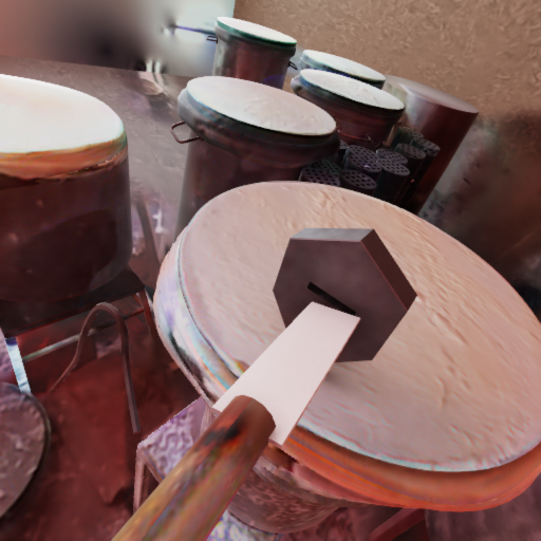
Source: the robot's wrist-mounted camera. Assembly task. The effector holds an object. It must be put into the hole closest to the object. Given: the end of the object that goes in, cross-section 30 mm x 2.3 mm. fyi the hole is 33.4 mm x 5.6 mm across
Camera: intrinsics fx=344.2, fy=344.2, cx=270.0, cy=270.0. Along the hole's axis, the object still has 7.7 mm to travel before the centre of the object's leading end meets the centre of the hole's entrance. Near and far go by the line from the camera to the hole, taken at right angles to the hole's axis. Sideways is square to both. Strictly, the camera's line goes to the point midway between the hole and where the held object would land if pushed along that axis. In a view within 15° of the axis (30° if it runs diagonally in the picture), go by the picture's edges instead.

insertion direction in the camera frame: [0.58, -0.41, 0.70]
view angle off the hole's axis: 41°
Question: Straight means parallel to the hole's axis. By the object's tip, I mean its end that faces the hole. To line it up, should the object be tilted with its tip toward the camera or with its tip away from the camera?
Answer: Tilt it 7° with its tip toward the camera.
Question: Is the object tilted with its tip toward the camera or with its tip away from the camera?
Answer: It's tilted 7° with its tip away from the camera.
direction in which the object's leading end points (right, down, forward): [0.49, -0.36, 0.79]
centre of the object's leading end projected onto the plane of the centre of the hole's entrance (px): (340, 304)
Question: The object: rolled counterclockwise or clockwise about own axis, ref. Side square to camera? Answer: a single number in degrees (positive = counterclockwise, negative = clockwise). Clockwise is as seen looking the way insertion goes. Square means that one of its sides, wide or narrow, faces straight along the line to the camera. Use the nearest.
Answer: 22
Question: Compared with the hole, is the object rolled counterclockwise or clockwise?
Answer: counterclockwise
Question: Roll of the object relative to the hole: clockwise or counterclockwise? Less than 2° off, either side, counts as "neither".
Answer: counterclockwise
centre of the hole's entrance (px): (330, 299)
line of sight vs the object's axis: 35°
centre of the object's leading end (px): (335, 310)
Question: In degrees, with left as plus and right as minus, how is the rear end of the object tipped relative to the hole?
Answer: -3°
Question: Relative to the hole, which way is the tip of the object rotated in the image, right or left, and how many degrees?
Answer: Left, 3 degrees
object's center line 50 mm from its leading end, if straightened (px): (287, 362)
